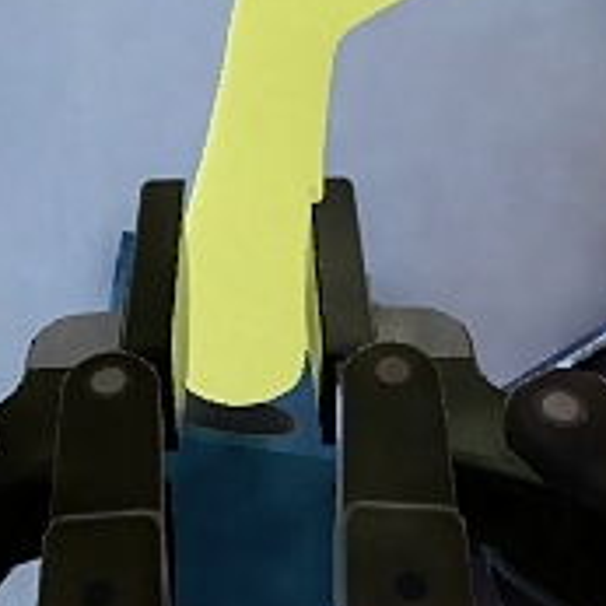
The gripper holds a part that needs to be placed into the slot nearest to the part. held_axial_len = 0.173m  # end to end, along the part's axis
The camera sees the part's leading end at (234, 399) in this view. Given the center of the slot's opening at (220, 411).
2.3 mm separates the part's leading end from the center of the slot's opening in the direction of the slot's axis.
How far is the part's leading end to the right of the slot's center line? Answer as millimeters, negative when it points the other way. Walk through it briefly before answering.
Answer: Leading end at (234, 399), slot at (220, 411)
Gap along the axis ≈ 2.3 mm
Pushed straight in, it lands at (231, 409)
Its miss has a component of 10.4 px to the right
Scale that way ≈ 5.31 px/mm
Offset = 10.4 / 5.31 = 2.0 mm
Answer: 2.0

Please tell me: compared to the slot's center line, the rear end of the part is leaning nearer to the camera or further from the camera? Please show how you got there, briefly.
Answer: If it were straight, the part would be seen about 59° from end-on
It's seen about 31° from end-on
Its rear end leans 59 - 31 = 28° nearer to the camera, so its leading end points further from the camera
Answer: Nearer
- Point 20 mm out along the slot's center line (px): (242, 318)
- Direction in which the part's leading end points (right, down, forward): [-0.11, 0.67, 0.74]
